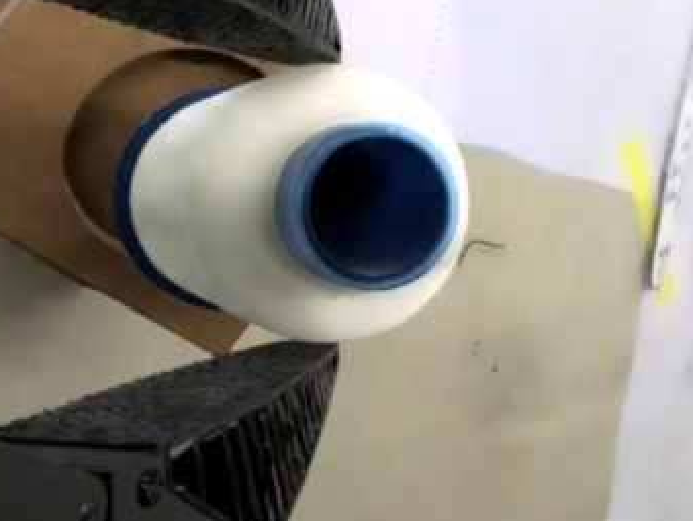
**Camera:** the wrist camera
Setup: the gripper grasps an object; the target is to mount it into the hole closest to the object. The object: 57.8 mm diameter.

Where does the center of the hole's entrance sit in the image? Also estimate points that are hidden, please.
[192, 161]
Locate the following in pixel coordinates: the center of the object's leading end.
[236, 198]
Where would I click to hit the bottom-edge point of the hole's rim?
[206, 267]
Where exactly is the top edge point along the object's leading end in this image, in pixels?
[218, 87]
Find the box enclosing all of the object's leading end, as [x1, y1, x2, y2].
[112, 87, 347, 310]
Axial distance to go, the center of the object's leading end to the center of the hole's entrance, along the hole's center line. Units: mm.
Can't tell exactly when looking along the axis: about 16 to 47 mm. A look from the side would help.
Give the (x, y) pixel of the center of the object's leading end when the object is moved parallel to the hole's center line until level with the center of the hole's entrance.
[221, 178]
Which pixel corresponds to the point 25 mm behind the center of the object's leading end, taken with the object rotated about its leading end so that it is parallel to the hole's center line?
[256, 223]
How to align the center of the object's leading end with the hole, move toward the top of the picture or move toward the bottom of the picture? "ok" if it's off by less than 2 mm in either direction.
Up
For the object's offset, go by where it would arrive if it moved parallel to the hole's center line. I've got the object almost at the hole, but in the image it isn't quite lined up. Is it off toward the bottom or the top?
bottom
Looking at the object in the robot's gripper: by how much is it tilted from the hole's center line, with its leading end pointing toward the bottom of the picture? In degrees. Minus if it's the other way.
+13
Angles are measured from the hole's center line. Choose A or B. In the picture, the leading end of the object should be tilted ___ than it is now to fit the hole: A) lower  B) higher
B
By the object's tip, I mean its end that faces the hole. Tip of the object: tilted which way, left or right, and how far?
3° to the left
